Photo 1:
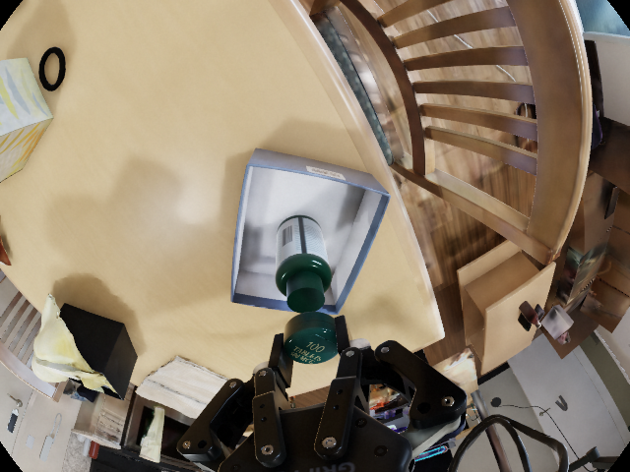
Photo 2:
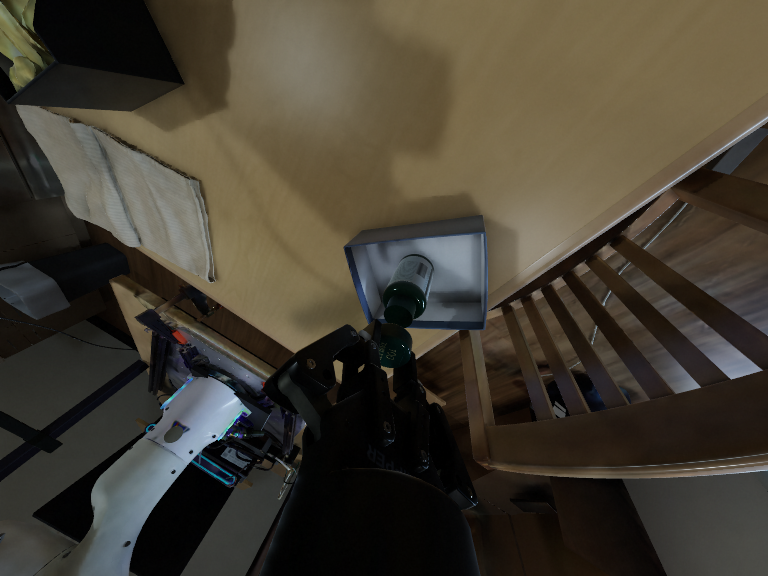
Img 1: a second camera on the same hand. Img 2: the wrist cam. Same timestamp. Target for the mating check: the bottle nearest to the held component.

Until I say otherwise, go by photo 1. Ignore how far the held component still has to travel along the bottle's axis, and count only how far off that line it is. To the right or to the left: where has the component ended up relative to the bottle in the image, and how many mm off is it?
To the right, 1.7 mm
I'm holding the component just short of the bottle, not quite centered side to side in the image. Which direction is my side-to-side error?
Rightward.
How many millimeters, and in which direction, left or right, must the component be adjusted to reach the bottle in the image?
1.7 mm, left
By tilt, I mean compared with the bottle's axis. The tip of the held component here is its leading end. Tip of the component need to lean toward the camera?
Yes
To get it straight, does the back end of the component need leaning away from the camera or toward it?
Away from the camera
